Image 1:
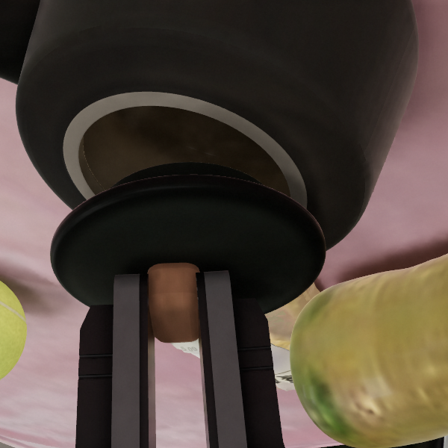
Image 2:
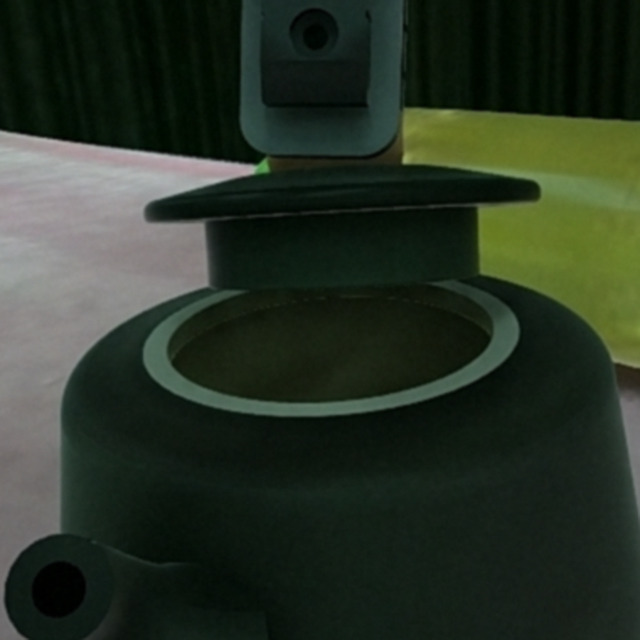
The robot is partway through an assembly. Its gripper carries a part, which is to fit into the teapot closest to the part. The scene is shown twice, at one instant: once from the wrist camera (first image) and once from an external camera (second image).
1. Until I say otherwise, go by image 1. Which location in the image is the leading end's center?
[187, 220]

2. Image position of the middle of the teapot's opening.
[182, 187]

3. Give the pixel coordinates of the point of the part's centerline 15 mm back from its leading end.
[189, 276]

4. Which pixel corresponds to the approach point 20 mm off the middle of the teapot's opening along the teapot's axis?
[159, 259]

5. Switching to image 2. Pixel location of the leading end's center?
[342, 280]

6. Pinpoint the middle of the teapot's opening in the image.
[327, 328]

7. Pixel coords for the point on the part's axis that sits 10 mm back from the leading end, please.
[339, 216]

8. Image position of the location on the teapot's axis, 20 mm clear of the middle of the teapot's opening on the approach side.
[317, 204]

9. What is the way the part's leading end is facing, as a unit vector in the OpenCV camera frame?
[0.05, 0.99, 0.10]

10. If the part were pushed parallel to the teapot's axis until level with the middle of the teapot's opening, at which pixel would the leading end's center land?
[345, 321]

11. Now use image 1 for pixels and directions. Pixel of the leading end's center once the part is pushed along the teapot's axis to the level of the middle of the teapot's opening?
[195, 197]

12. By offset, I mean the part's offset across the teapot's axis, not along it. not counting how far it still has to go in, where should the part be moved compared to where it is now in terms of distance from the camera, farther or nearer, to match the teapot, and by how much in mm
nearer, 1.9 mm

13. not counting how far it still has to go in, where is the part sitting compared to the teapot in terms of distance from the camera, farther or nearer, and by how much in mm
farther, 1.9 mm

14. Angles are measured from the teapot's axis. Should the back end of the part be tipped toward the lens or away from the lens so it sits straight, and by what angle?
Away from the lens, 3°

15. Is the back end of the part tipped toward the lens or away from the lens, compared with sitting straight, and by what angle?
Toward the lens, 3°

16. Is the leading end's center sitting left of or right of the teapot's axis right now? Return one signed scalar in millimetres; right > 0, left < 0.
3.4

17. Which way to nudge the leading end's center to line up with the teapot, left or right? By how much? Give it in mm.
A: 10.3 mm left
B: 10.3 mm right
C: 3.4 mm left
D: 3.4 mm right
C

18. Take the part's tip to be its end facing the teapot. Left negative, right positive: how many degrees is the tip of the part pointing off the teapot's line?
-15°

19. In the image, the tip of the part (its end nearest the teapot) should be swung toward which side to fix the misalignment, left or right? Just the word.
right

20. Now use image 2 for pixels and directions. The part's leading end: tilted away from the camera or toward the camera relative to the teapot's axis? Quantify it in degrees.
Toward, 16 deg

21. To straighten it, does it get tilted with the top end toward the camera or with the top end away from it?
Top toward
